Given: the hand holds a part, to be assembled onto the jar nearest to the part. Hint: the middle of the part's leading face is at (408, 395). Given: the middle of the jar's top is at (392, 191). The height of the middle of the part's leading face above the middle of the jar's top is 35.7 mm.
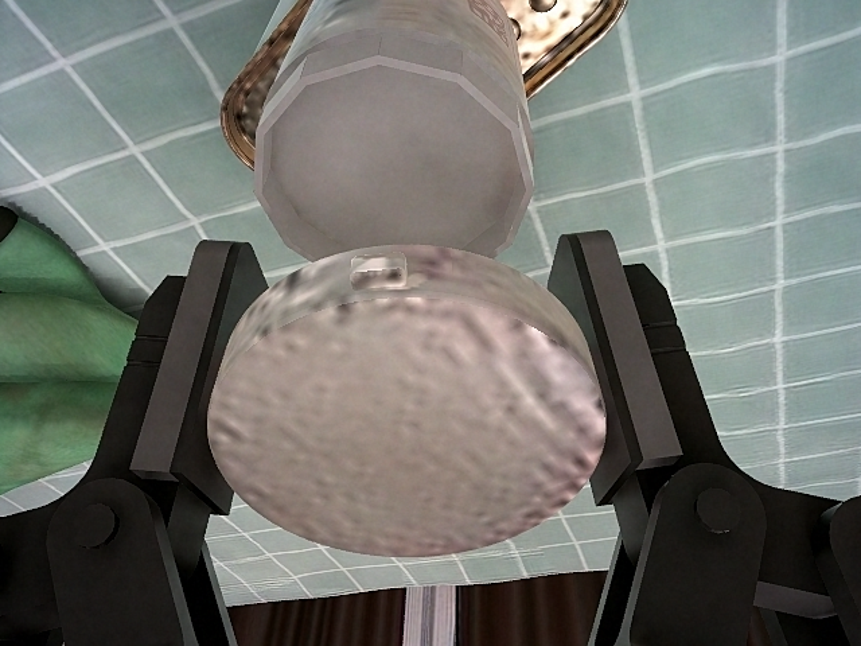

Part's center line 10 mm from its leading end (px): (408, 448)
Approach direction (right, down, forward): [0.04, -0.73, 0.68]
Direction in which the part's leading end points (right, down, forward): [-0.02, -0.64, 0.76]
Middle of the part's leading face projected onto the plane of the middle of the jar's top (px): (421, 240)
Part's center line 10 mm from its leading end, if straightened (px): (404, 453)
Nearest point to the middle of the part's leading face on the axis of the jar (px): (371, 347)

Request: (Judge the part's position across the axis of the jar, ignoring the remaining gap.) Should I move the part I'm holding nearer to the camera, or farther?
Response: I should move it nearer.

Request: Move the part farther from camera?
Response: No

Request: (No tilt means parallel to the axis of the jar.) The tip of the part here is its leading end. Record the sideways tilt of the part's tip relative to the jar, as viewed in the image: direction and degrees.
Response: Left, 3°

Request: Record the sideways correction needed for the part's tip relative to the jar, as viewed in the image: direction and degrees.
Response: Right, 3°

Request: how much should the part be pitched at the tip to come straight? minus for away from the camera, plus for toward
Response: +7°
